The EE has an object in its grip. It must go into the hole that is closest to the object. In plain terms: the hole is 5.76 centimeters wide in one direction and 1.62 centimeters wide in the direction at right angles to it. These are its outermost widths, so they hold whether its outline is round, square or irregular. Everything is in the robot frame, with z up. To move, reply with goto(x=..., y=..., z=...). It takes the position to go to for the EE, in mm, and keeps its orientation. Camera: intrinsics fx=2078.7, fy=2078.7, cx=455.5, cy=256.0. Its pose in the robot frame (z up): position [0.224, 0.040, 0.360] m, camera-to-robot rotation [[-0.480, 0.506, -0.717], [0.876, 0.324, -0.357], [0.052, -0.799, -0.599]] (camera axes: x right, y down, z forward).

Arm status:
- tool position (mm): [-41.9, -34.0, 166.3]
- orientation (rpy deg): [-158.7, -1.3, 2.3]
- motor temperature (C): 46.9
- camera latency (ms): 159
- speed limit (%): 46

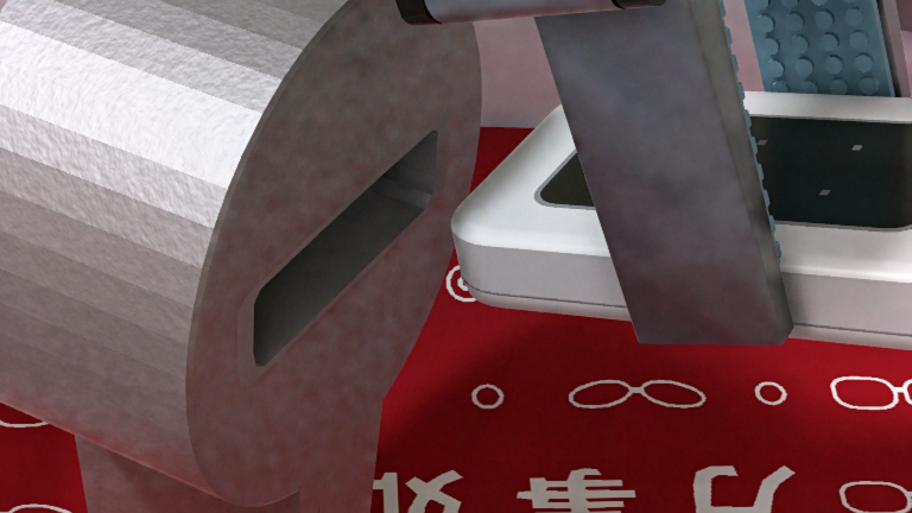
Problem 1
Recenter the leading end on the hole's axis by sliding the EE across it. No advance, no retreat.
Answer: goto(x=-12.1, y=-34.0, z=167.4)

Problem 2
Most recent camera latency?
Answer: 159 ms
